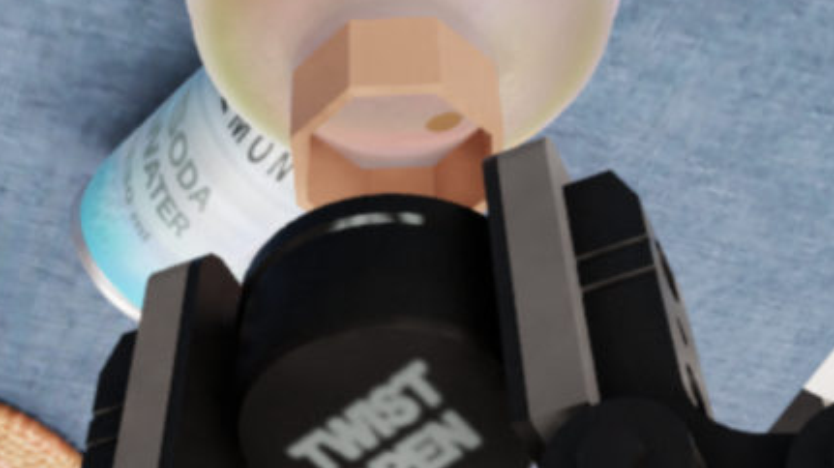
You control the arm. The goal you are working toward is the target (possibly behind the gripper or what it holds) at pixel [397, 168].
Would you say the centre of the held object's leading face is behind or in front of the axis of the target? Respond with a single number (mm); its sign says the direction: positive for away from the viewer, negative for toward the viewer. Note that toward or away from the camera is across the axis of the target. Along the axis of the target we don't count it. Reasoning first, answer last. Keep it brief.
Leading end at [393, 313], target at [397, 168]
Gap along the axis ≈ 26.9 mm
Pushed straight on, it lands at [388, 151]
Its miss has a component of 17.6 px toward the viewer
Scale that way ≈ 6.35 px/mm
Offset = 17.6 / 6.35 = 2.8 mm
So: -2.8
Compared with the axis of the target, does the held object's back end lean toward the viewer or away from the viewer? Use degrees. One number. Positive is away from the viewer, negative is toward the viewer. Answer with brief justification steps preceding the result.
Leading end at [393, 313]
10 mm back along its center line: [393, 382]
If it were straight, that would be at [395, 385]
The difference has a component of 2.7 px toward the viewer
At about 6.63 px/mm, that's 2.7 / 6.63 = 0.4 mm
Its back end leans asin(0.4 / 10) = 2° that way, so its leading end points away from the viewer
So: -2
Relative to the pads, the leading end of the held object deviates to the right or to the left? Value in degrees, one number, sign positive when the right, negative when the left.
0
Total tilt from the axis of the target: 3 degrees
